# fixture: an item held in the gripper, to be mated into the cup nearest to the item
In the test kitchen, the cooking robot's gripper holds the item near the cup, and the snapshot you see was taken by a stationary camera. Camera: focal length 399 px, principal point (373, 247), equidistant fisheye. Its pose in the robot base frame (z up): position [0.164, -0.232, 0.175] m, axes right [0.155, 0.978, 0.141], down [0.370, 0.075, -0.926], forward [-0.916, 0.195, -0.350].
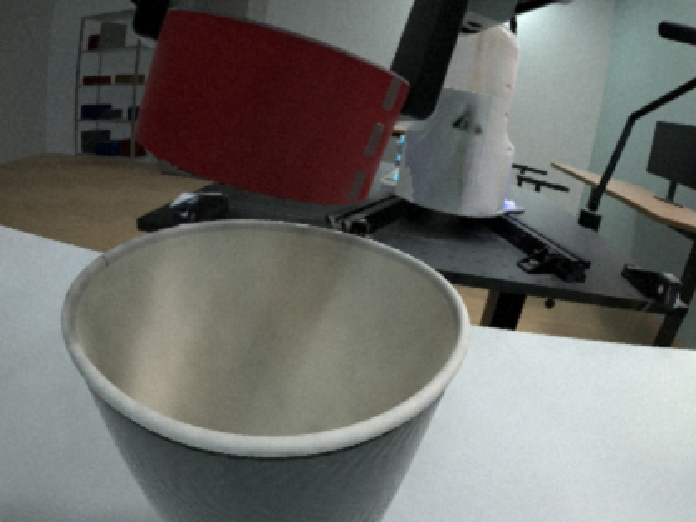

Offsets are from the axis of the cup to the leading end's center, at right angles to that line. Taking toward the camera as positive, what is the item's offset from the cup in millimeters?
-10.3 mm

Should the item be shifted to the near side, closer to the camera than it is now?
Yes

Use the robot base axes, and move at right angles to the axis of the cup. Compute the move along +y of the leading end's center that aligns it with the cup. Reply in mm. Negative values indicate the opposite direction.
5.2

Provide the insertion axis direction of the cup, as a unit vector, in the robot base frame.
[0.00, 0.00, -1.00]

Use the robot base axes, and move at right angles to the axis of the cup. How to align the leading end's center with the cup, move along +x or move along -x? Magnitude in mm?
9.8 mm +x

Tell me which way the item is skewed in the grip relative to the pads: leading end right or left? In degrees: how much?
0°

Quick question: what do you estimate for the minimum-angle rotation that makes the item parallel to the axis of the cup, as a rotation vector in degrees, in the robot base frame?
[12, -2, 0]

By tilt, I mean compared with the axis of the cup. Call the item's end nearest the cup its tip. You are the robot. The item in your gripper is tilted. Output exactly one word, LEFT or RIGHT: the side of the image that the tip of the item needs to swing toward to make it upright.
RIGHT

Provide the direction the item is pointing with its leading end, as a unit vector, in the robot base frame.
[-0.03, -0.21, -0.98]

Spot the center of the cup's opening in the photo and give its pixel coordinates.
(266, 287)

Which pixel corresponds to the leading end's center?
(254, 156)

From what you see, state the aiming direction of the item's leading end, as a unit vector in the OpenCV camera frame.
[-0.35, 0.88, 0.33]

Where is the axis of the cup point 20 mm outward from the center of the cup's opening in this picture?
(271, 196)

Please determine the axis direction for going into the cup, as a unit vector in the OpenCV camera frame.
[-0.14, 0.93, 0.35]

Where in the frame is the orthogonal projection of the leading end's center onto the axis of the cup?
(273, 166)
